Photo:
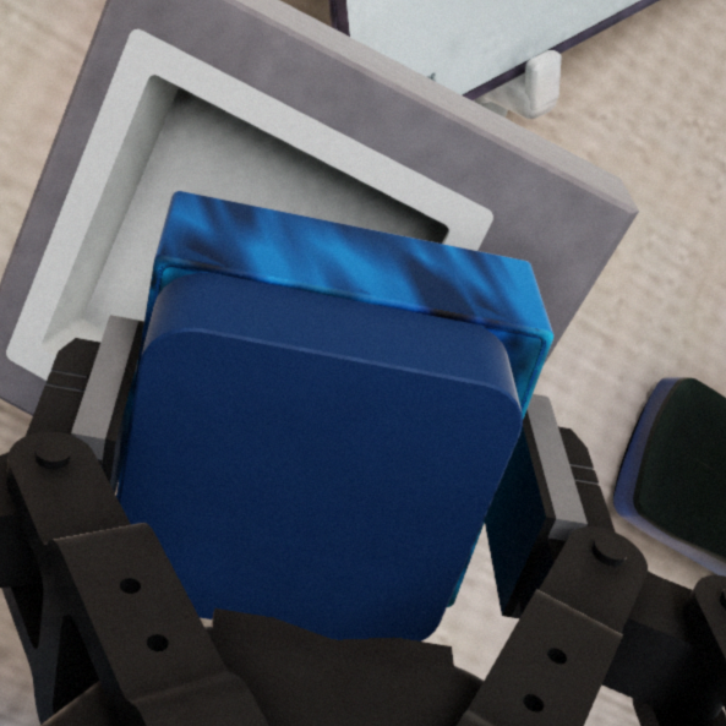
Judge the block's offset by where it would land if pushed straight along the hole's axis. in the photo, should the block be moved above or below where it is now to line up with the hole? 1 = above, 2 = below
1

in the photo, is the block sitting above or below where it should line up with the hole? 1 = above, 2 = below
2

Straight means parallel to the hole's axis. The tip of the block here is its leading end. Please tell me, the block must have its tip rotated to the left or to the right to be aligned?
To the right.

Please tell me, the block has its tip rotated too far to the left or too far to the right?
Too far to the left.

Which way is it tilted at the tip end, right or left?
left

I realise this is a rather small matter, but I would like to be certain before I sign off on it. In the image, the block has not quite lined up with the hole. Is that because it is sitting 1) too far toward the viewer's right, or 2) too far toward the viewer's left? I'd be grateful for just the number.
1

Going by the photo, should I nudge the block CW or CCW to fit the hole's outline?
Nudge it 12° CW.

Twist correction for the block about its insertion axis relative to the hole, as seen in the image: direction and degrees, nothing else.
clockwise 12°

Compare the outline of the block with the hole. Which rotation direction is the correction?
Clockwise

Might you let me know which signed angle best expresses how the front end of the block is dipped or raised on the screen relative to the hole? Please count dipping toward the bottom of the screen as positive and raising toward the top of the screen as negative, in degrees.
-16°

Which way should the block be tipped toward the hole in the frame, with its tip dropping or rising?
dropping

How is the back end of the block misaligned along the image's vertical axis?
Tilted down
